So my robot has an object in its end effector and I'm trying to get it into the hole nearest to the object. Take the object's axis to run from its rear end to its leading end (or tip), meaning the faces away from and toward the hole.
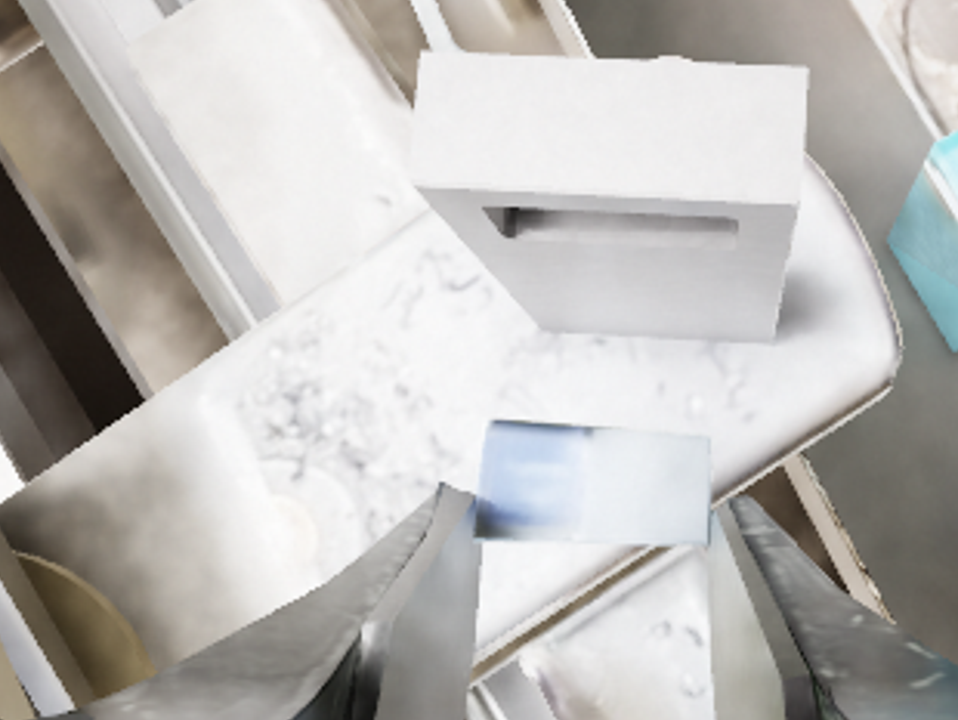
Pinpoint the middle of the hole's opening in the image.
(614, 229)
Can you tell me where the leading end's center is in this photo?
(598, 428)
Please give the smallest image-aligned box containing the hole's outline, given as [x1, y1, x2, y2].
[479, 205, 738, 250]
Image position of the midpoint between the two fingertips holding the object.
(591, 485)
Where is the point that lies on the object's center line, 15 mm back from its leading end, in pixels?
(589, 544)
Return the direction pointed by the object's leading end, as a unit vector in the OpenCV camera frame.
[0.07, -0.99, 0.09]
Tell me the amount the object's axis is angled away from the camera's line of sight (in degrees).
86.4°
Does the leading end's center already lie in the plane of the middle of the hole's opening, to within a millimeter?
No
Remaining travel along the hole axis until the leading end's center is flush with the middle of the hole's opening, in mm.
23.6 mm
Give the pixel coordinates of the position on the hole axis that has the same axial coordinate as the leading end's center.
(600, 420)
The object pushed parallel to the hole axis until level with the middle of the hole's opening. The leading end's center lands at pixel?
(612, 251)
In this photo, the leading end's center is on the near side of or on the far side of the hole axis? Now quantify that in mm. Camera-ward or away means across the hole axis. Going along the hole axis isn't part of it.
Far side, 11.3 mm
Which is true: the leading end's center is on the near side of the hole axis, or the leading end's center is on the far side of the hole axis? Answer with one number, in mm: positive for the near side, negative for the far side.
-11.3
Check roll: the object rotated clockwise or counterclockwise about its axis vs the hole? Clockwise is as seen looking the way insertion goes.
Clockwise
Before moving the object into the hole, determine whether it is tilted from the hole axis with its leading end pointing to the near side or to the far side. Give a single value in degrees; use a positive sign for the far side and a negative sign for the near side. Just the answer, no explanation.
-1.6
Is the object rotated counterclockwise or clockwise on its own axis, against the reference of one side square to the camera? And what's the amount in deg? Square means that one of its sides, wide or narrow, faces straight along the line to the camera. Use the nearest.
Clockwise, 0.3°
